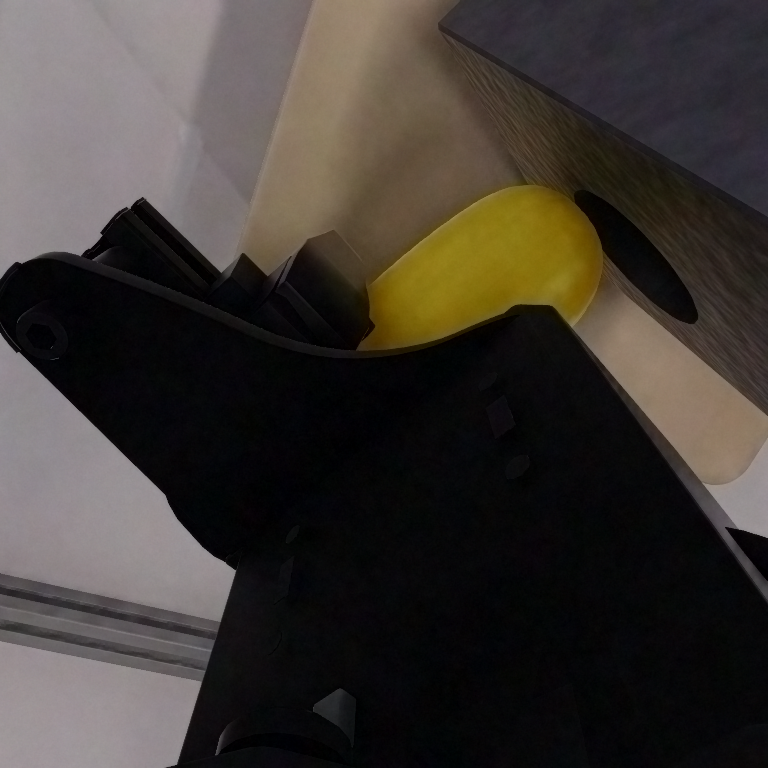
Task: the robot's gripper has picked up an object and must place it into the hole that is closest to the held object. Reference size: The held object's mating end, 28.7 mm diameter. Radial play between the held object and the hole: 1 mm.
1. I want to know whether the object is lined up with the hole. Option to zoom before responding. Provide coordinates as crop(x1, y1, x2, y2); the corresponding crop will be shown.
crop(310, 40, 760, 490)
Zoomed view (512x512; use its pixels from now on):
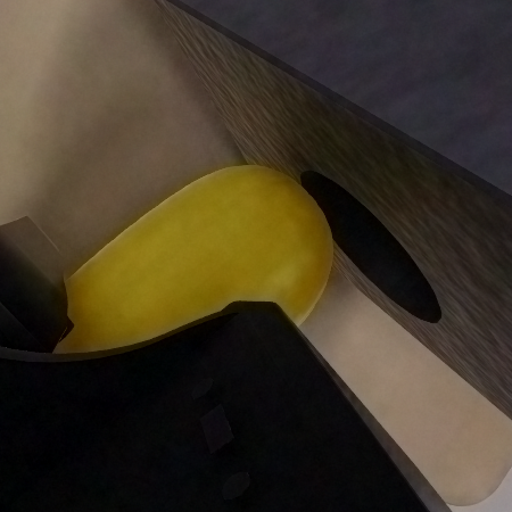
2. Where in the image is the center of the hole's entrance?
[367, 247]
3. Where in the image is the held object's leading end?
[306, 197]
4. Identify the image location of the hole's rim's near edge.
[392, 234]
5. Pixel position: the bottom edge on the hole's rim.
[434, 323]
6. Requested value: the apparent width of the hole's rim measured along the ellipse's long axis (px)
202 px
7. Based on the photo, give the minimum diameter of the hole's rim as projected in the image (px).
48 px
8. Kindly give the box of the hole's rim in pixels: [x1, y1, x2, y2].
[300, 170, 441, 322]
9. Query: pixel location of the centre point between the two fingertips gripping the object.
[80, 368]
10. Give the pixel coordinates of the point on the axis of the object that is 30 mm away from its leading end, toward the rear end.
[165, 324]
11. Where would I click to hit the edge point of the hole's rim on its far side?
[348, 257]
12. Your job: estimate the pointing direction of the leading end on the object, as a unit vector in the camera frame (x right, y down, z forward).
[0.74, -0.66, -0.12]
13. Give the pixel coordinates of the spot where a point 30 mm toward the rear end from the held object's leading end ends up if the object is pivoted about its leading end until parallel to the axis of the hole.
[163, 321]
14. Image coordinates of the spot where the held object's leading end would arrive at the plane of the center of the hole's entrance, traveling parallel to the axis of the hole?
[311, 193]
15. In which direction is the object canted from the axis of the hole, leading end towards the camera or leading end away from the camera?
Away
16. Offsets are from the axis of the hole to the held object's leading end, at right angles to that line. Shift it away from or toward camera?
Toward
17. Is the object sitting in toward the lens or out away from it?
out
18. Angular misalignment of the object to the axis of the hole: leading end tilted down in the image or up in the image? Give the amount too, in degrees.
Up, 1°
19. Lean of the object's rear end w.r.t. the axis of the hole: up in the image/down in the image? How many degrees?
Down, 1°
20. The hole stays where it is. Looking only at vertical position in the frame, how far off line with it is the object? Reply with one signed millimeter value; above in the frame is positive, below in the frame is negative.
+12.1 mm
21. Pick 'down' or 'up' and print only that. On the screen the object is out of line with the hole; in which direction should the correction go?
down
